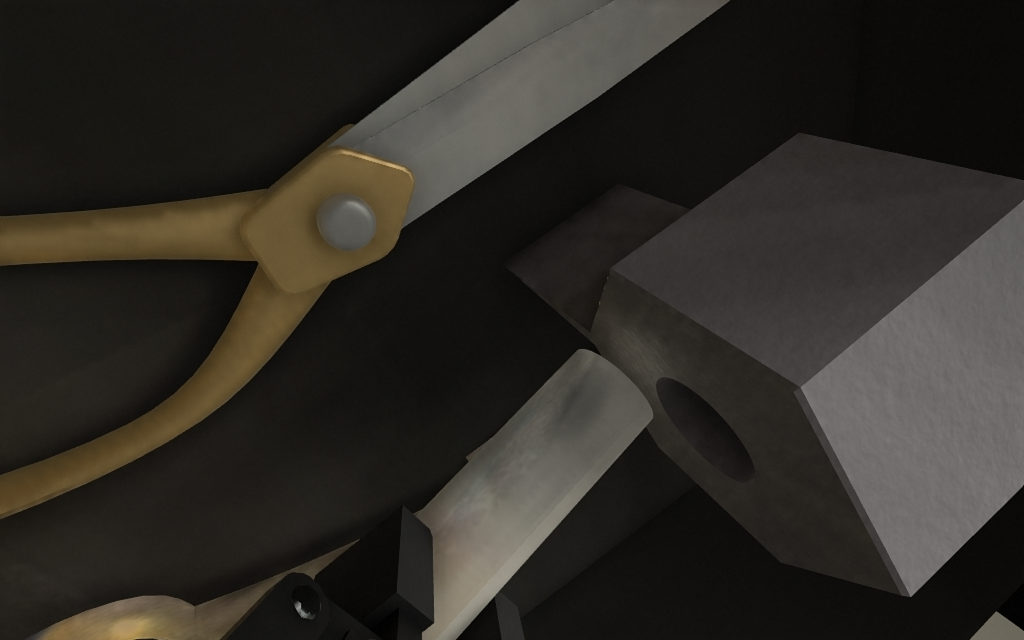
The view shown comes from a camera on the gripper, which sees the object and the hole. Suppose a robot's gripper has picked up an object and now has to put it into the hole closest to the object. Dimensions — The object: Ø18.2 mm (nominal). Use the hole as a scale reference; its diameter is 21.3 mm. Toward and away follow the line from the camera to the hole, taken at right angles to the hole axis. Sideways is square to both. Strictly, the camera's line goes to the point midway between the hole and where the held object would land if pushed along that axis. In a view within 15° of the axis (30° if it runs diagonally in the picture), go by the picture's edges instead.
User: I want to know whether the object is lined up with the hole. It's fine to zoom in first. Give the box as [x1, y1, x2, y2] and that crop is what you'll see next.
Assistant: [310, 120, 830, 640]
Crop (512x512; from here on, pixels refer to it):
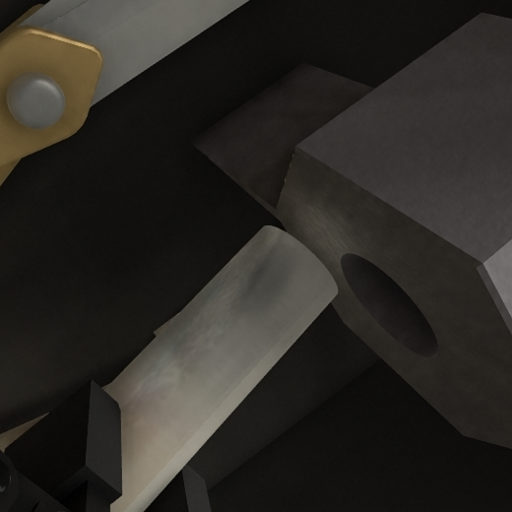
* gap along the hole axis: 5.0 mm
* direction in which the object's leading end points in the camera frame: [0.70, -0.68, 0.21]
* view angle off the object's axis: 75 degrees

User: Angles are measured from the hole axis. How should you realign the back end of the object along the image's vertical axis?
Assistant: Tilt it up

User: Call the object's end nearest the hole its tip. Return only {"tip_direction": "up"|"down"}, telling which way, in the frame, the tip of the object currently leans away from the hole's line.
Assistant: {"tip_direction": "up"}

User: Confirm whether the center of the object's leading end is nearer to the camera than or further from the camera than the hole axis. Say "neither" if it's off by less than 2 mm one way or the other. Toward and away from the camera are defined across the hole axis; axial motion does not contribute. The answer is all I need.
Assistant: further

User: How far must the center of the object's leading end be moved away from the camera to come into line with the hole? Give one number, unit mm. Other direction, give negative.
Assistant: -5.6
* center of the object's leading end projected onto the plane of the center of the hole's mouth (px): (319, 243)
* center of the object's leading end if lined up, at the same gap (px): (363, 323)
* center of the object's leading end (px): (299, 259)
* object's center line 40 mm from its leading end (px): (144, 426)
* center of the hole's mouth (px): (385, 304)
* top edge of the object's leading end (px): (263, 227)
